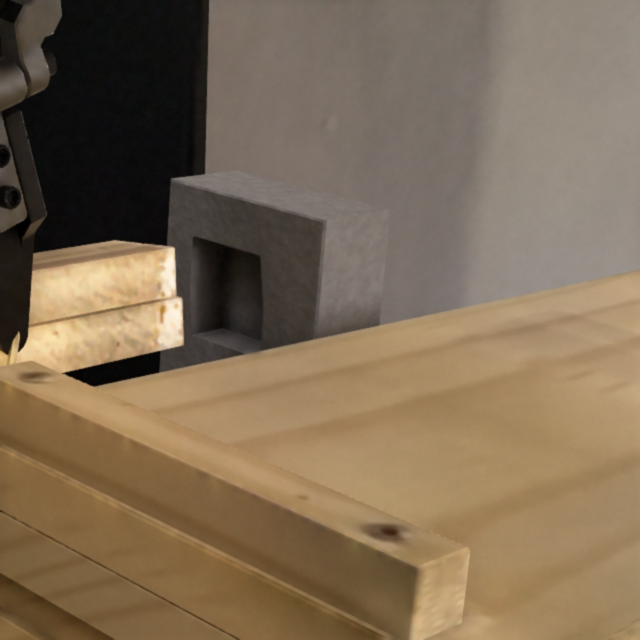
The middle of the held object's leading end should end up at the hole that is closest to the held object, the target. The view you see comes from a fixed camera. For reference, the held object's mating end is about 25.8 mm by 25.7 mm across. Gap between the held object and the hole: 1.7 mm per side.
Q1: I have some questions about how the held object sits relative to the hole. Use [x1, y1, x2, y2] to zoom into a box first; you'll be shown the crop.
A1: [0, 190, 340, 530]
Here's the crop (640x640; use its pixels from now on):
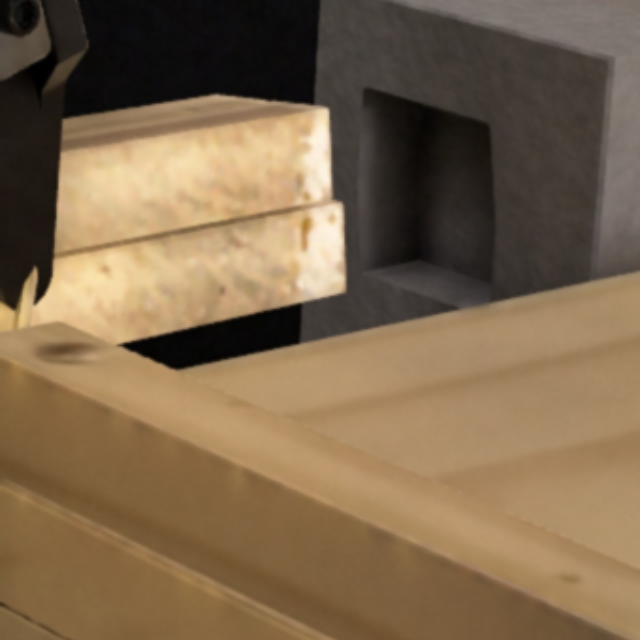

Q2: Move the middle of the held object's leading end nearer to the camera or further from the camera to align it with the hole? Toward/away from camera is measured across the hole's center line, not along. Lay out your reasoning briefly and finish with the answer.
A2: Leading end at [282, 191], hole at [425, 200]
Gap along the axis ≈ 32.5 mm
Pushed straight in, it lands at [442, 160]
Its miss has a component of 24.2 px nearer to the camera
Scale that way ≈ 4.72 px/mm
Offset = 24.2 / 4.72 = 5.1 mm
Answer: further

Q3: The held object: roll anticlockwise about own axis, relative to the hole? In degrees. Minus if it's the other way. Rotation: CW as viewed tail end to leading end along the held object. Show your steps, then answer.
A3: Across its leading end, its midline runs from [278, 100] to [286, 280]
Matched to the hole, that would run from [287, 102] to [277, 278]
So it's rolled about 8° anticlockwise
Answer: +8

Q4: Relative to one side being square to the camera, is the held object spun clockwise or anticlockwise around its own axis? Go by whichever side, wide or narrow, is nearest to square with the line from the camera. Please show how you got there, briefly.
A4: Across its leading end, its midline runs from [278, 100] to [286, 280]
Square to the camera, that would run from [264, 101] to [300, 280]
So it's rolled about 13° clockwise
Answer: clockwise

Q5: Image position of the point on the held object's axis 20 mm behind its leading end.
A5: [175, 211]

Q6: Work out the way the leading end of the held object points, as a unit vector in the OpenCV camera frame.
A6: [0.65, -0.15, 0.74]

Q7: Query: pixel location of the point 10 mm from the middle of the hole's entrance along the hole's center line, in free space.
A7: [378, 210]

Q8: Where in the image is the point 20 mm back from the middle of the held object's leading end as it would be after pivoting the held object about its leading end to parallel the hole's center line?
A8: [175, 211]
